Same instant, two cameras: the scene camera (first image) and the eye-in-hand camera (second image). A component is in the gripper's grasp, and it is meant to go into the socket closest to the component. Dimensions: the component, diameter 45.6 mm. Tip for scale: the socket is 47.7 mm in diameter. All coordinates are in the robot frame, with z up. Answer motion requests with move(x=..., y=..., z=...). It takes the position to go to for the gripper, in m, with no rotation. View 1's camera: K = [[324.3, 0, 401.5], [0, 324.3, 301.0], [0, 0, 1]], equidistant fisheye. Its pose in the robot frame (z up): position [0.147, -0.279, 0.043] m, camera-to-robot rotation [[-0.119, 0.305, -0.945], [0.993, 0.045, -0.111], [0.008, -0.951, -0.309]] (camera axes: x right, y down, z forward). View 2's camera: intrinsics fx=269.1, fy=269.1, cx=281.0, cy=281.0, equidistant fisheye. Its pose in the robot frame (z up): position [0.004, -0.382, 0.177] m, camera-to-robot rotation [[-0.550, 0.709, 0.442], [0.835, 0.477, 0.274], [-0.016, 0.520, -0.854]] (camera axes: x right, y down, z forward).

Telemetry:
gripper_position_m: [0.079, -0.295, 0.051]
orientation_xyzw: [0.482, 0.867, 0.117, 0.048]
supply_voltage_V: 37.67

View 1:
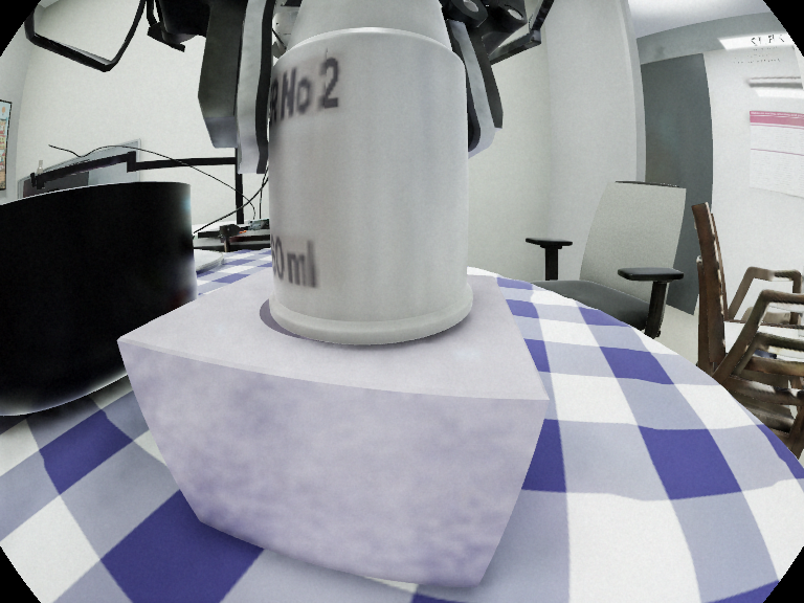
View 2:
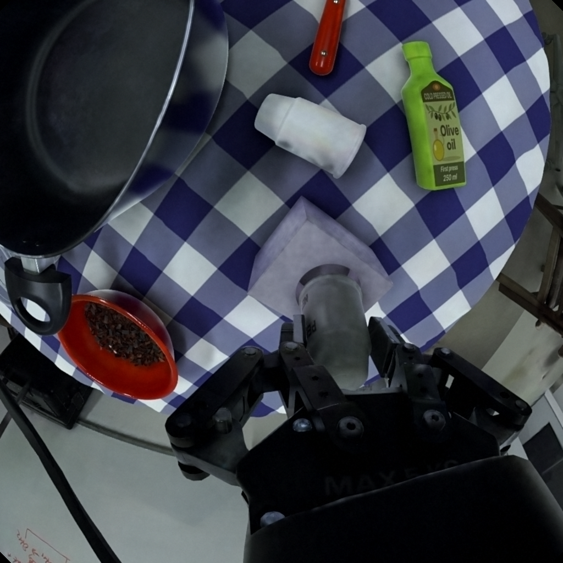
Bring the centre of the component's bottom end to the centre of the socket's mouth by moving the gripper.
move(x=0.076, y=-0.298, z=0.049)
